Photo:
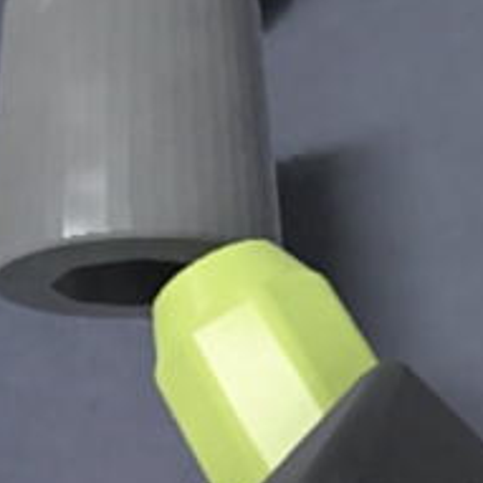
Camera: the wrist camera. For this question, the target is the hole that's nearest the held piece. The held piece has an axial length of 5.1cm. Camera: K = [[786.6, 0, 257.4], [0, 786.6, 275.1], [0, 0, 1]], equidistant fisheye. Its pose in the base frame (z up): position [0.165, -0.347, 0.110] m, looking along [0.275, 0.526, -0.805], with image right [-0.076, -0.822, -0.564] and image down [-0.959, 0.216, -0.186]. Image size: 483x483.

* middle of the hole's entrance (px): [136, 284]
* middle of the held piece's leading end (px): [214, 281]
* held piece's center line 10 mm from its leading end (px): [264, 366]
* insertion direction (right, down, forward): [-0.08, -0.96, 0.27]
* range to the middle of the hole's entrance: 9.1 cm
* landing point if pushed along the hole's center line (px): [212, 243]
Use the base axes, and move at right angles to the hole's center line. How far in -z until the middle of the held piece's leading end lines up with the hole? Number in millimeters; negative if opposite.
5
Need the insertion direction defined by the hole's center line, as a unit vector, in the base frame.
[1.00, 0.00, 0.00]
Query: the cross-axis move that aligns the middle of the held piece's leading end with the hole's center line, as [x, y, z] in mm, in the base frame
[0.0, 15.1, -5.3]
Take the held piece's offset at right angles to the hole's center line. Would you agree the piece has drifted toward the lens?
Yes
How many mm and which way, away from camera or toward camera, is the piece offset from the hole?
14 mm toward the camera.
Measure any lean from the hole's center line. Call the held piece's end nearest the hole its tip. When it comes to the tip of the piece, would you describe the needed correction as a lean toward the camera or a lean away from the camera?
Toward
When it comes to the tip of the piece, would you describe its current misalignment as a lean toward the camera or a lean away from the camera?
Away
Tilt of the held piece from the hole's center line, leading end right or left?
left
